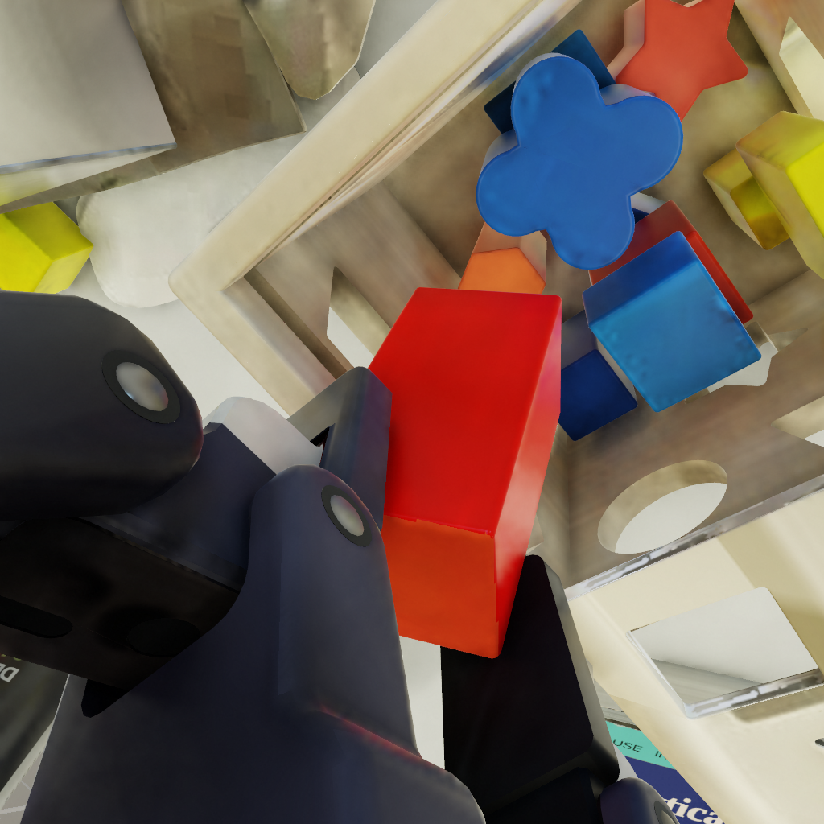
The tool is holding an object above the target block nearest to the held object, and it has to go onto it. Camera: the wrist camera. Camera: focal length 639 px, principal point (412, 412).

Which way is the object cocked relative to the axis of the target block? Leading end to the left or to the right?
Right
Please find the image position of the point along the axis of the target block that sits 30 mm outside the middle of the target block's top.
(491, 325)
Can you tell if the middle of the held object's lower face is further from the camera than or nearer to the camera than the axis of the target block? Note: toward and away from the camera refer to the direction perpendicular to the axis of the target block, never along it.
Nearer
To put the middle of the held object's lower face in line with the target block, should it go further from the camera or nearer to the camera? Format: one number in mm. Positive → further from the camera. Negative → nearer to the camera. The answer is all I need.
9
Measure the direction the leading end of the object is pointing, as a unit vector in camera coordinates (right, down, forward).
[0.32, -0.62, 0.72]
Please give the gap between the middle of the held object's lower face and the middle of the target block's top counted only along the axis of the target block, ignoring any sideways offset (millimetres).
67 mm
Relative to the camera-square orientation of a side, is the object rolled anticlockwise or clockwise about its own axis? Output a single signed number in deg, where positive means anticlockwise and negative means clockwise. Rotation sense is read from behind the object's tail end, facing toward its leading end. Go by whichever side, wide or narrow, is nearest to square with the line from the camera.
21
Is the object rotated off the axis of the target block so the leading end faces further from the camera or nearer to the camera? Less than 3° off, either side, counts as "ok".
Nearer
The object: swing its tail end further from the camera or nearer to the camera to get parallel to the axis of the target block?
Nearer
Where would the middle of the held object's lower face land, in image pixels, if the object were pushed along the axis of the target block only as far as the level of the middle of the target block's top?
(509, 262)
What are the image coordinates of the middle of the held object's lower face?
(490, 350)
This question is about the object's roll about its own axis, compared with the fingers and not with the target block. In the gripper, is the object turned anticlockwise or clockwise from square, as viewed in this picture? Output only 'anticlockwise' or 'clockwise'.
clockwise
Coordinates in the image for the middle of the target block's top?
(499, 290)
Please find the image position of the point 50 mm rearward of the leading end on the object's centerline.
(413, 531)
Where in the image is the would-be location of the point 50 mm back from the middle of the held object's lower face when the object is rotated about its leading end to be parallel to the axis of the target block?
(461, 490)
